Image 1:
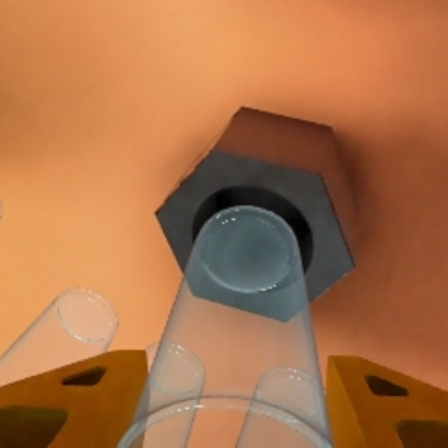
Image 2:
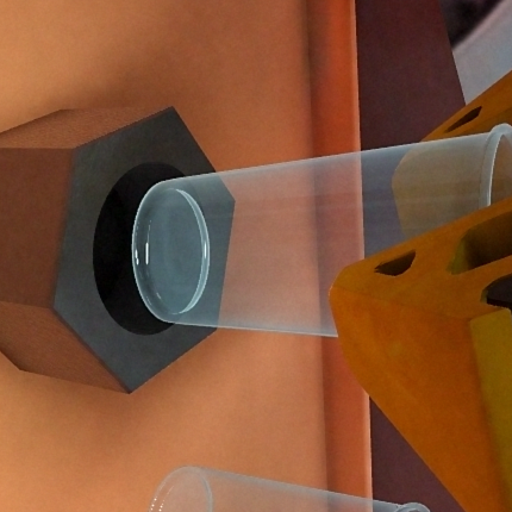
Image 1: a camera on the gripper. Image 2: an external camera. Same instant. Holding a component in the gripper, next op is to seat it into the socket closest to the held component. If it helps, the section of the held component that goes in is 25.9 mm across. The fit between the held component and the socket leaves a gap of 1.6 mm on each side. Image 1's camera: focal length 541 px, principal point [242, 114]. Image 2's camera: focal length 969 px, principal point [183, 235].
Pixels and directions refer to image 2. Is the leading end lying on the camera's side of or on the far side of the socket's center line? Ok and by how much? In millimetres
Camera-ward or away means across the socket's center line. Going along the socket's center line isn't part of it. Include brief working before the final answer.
Image 2: leading end at [171, 251], socket at [153, 248]
Image 1: leading end at [246, 250], socket at [251, 240]
Let g be the gap along the axis, d the offset away from image 2's camera, and s the offset downward in image 2
s ≈ 0.2 mm
In image 2 it looks 2.8 mm out along the axis: 0.76 g + 0.65 d = 2.8
In image 1 it looks -0.2 mm across the axis (right is positive): 0.96 d - 0.28 s = -0.2
Solving: g = 3.8 mm, d = -0.2 mm
So: camera's side, 0.2 mm
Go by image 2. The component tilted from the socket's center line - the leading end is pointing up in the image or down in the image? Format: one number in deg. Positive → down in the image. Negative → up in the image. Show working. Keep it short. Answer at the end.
Leading end at [171, 251]
30 mm back along its center line: [343, 245]
If it were straight, that would be at [329, 266]
The difference has a component of 21.6 px up in the image
At about 6.8 px/mm, that's 21.6 / 6.8 = 3.2 mm
Its rear end leans asin(3.2 / 30) = 6° that way, so its leading end points down in the image
So: 6
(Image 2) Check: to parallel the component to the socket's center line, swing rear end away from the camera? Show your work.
Leading end at [171, 251]
30 mm back along its center line: [343, 245]
If it were straight, that would be at [329, 266]
The difference has a component of 14.6 px away from the camera
At about 3.44 px/mm, that's 14.6 / 3.44 = 4.2 mm
Its rear end leans asin(4.2 / 30) = 8° that way, so its leading end points towards the camera
So: no
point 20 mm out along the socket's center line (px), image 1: [229, 297]
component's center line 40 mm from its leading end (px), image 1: [234, 399]
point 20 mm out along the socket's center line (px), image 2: [251, 257]
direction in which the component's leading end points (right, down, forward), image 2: [-0.86, 0.04, 0.51]
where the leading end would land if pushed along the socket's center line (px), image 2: [153, 249]
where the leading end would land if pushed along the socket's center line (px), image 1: [250, 241]
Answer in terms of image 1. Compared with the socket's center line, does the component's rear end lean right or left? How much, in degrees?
right, 10 degrees
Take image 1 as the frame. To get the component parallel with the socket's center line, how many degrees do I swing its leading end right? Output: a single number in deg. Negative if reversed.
10
